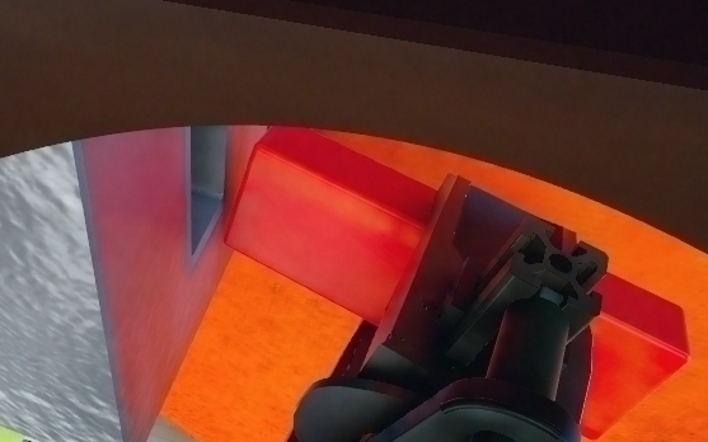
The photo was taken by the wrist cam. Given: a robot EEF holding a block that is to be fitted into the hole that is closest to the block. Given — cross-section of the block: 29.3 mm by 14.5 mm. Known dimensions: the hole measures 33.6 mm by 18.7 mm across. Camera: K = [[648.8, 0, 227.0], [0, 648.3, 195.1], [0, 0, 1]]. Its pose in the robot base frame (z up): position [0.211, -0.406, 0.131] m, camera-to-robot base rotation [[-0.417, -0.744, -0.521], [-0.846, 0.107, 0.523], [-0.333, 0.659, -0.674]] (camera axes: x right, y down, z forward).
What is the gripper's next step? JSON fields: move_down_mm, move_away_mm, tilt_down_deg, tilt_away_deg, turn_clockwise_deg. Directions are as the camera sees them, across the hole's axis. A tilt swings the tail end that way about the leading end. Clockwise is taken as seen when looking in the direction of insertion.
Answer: {"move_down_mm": -1.0, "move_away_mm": -22.4, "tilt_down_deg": -12, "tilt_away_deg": 0, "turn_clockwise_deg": -8}

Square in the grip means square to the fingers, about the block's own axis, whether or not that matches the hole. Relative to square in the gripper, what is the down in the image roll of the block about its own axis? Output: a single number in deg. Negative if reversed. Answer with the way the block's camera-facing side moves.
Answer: -8

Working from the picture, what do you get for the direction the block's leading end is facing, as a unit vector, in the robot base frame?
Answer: [0.59, 0.79, -0.14]

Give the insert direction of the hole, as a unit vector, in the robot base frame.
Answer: [0.47, 0.88, 0.00]

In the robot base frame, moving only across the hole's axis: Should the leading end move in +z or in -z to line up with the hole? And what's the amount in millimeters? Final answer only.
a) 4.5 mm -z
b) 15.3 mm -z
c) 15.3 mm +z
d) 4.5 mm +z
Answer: c

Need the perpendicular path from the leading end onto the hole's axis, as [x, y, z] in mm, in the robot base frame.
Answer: [14.4, -7.7, 15.3]

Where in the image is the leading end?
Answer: (249, 180)

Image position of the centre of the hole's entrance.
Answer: (209, 165)

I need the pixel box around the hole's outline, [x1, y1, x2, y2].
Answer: [190, 63, 229, 258]

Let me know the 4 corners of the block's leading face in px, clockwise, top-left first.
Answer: (280, 112), (246, 211), (219, 244), (253, 142)

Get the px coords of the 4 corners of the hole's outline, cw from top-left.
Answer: (229, 63), (223, 196), (191, 258), (190, 122)

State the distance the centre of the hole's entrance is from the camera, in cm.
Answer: 12.2 cm

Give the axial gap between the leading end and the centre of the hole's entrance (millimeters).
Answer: 3.8

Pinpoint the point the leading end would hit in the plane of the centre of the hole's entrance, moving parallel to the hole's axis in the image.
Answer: (233, 176)
